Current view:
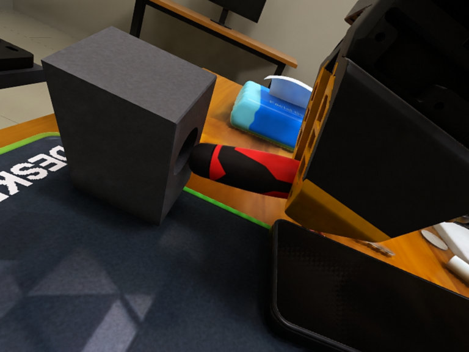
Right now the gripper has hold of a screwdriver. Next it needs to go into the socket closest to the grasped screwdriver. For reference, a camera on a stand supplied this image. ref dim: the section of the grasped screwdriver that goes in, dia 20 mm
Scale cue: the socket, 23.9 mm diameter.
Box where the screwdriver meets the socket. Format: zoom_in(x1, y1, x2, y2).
zoom_in(100, 110, 320, 330)
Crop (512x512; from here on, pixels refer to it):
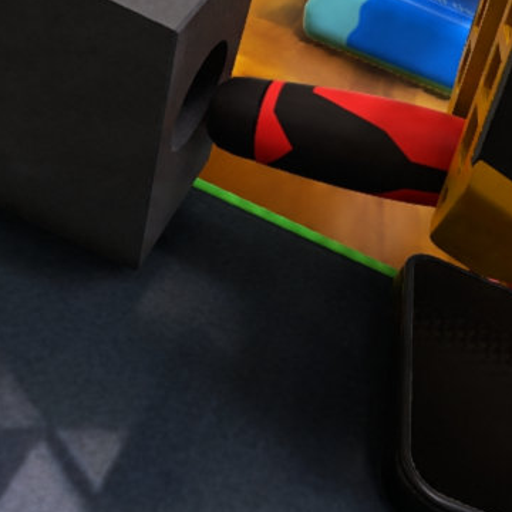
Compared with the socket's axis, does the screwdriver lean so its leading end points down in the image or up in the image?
down
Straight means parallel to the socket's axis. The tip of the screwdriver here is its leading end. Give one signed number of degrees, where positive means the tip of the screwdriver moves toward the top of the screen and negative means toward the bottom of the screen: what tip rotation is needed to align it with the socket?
11.9
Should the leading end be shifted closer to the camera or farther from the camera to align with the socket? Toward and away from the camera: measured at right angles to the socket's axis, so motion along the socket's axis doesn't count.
closer
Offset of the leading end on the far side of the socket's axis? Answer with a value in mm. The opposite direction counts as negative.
11
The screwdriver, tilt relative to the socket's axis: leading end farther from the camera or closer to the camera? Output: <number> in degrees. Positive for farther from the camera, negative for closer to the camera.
8.0
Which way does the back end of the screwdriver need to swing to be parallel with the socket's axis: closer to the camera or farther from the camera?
farther
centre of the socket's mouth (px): (200, 95)
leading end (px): (210, 108)
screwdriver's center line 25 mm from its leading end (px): (323, 134)
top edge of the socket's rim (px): (226, 41)
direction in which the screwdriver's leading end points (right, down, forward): [-0.96, -0.23, 0.14]
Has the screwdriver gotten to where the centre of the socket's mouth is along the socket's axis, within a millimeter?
yes
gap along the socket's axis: 1 mm
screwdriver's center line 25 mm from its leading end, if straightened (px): (315, 158)
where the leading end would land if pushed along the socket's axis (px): (207, 107)
